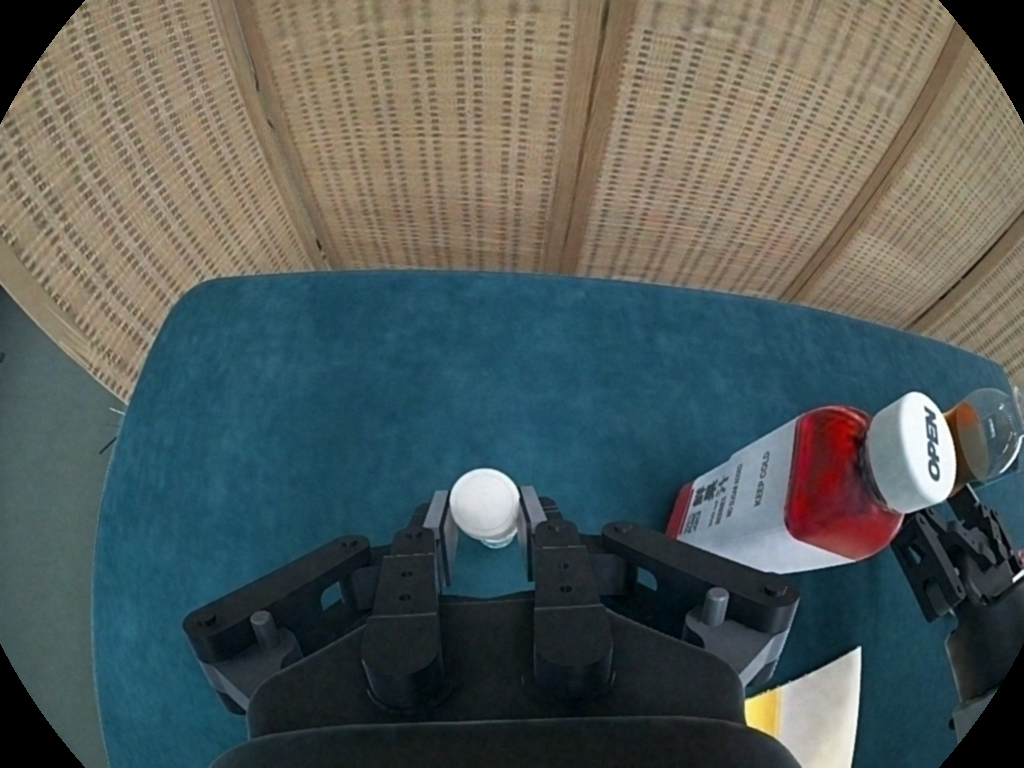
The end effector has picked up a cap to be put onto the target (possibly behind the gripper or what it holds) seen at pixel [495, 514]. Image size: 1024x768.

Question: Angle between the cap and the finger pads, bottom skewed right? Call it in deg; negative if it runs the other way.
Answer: -1
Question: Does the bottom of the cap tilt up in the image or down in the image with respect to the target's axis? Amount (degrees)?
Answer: up, 1°
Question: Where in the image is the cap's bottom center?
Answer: (485, 510)
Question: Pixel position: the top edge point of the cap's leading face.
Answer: (485, 481)
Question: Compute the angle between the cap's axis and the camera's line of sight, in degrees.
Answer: 7°
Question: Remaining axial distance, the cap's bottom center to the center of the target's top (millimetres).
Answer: Can't tell exactly from nearly end-on: about 3 to 22 mm. A look from the side would help.
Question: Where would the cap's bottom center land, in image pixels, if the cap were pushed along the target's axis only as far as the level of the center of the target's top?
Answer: (486, 514)
